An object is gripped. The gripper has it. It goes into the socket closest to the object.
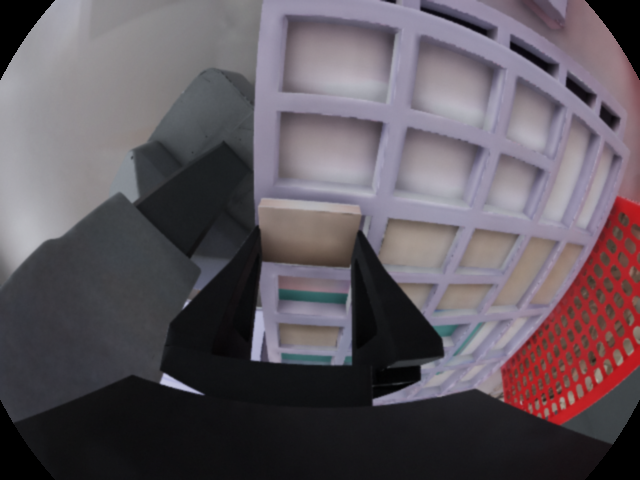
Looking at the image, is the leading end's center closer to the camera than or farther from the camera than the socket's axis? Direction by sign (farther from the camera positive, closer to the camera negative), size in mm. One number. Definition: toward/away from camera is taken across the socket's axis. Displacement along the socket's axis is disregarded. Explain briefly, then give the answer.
Leading end at (308, 229), socket at (320, 241)
Gap along the axis ≈ 3.9 mm
Pushed straight in, it lands at (308, 226)
Its miss has a component of 15.1 px closer to the camera
Scale that way ≈ 1.42 px/mm
Offset = 15.1 / 1.42 = 10.6 mm
So: -10.6

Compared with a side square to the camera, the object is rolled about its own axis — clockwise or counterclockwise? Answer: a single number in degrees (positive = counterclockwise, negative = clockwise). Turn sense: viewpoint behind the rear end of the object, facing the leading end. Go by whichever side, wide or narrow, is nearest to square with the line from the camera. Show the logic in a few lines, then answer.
Across its leading end, its midline runs from (263, 226) to (353, 233)
Square to the camera, that would run from (263, 226) to (353, 233)
So it's rolled about 0°
So: 0

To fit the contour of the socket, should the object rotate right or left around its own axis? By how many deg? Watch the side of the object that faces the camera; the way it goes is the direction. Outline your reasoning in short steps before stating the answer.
Across its leading end, its midline runs from (263, 226) to (353, 233)
Matched to the socket, that would run from (263, 226) to (353, 233)
So it's rolled about 0°
So: 0°

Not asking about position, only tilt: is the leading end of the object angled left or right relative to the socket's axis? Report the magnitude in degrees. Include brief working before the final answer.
Leading end at (308, 229)
10 mm back along its center line: (307, 240)
If it were straight, that would be at (307, 239)
The difference has a component of 0.1 px right
At about 1.86 px/mm, that's 0.1 / 1.86 = 0.1 mm
Its rear end leans asin(0.1 / 10) = 1° that way, so its leading end points left
So: 1° left

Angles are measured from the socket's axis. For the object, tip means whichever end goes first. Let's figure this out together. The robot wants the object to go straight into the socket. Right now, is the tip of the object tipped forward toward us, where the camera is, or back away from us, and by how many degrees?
Forward toward us, 4 degrees.
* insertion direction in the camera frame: [0.00, -0.55, 0.83]
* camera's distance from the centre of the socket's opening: 15.0 cm
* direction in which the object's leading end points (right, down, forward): [0.00, -0.61, 0.79]
